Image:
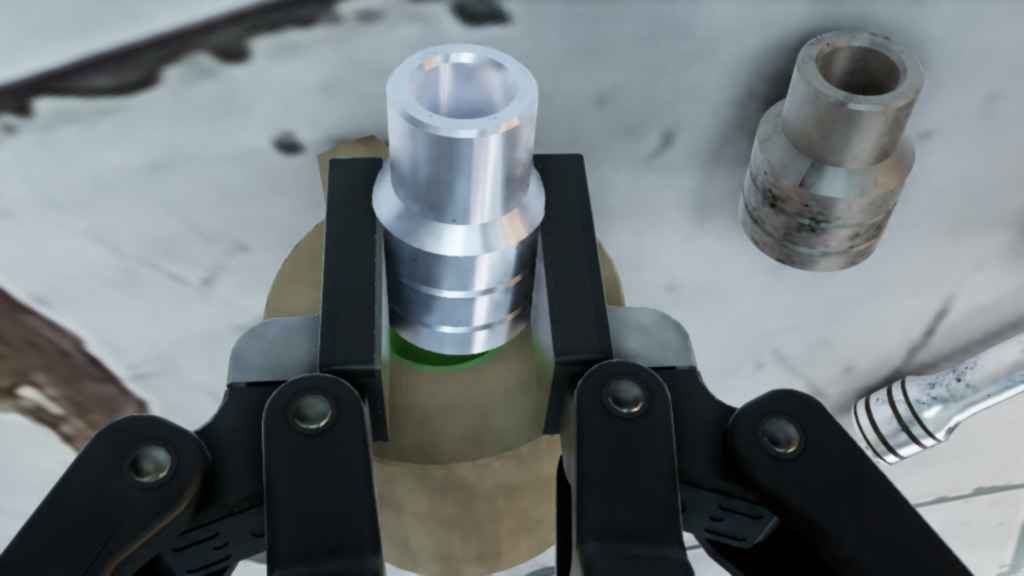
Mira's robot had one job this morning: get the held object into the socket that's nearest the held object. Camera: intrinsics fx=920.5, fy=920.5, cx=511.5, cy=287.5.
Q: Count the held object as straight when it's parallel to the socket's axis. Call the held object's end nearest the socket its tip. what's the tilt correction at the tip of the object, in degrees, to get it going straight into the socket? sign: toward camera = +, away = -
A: -3°

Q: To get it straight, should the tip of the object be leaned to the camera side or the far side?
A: Lean it 3° to the far side.

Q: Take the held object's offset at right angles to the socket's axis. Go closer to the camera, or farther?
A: Farther.

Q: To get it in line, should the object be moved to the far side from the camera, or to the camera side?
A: To the far side from the camera, 8 mm.

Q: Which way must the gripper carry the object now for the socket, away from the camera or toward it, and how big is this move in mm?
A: Away from the camera, 8 mm.

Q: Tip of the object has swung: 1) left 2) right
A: 1

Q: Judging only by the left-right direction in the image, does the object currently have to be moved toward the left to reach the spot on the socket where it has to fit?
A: Yes
